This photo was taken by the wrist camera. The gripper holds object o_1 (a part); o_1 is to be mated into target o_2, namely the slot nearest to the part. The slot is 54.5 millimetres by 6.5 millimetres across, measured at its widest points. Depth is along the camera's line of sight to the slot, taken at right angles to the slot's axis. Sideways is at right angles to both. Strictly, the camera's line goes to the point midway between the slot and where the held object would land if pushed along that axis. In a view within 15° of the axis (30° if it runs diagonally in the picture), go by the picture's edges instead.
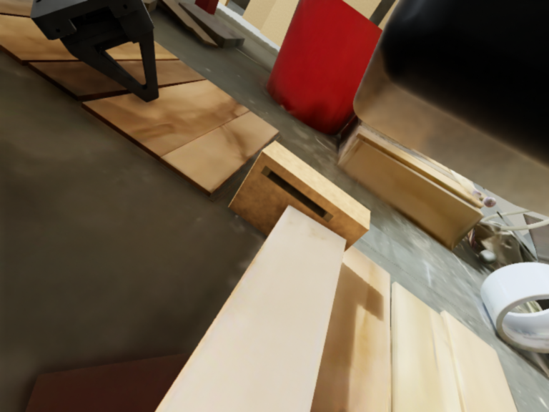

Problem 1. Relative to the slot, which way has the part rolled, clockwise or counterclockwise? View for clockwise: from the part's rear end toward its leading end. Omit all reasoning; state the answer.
counterclockwise

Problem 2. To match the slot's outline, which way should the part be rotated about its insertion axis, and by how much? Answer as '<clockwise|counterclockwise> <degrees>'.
clockwise 7

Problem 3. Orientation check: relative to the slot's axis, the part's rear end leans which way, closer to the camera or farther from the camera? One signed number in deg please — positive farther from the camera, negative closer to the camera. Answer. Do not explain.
-1

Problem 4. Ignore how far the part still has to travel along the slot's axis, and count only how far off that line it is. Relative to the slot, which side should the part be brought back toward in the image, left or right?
Left

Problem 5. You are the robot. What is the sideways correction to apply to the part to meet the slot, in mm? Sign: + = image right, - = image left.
-24 mm

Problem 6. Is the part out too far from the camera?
Yes

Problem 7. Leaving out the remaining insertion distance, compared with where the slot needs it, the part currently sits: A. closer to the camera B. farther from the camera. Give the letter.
B
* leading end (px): (316, 224)
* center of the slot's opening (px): (296, 194)
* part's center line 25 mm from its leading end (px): (309, 241)
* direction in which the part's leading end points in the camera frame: [0.33, -0.43, 0.84]
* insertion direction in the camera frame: [0.33, -0.44, 0.83]
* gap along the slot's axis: 2 mm
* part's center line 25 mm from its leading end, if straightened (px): (309, 241)
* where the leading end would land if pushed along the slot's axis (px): (316, 222)
